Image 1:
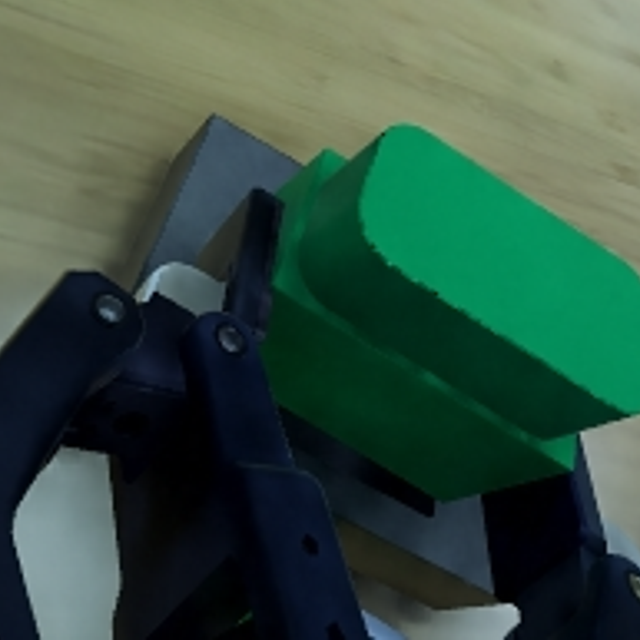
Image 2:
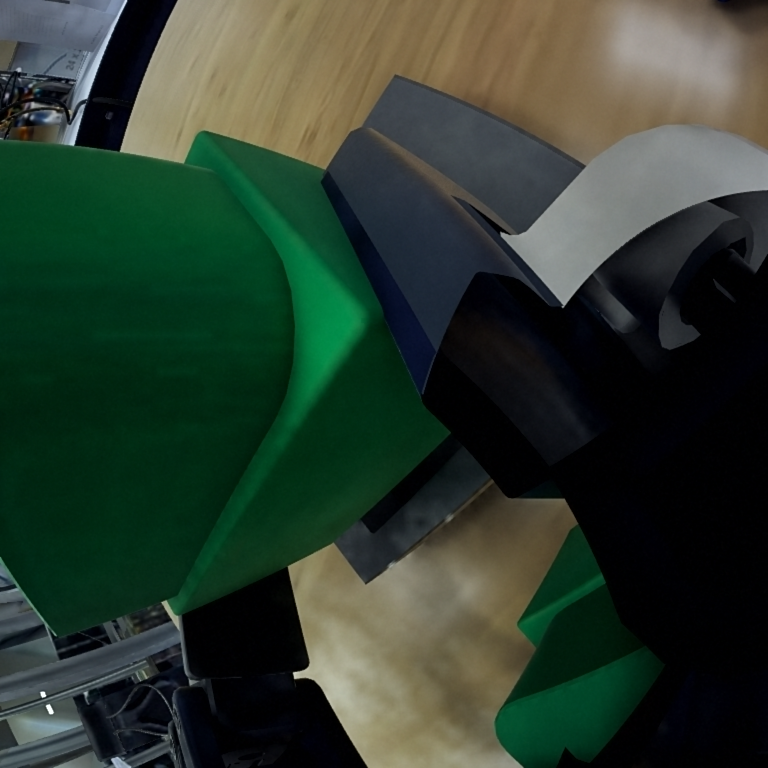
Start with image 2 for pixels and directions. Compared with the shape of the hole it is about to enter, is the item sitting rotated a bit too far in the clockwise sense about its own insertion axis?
Yes
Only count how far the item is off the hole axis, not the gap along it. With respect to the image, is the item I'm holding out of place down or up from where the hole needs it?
down
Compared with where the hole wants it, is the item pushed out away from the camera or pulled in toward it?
Pushed out
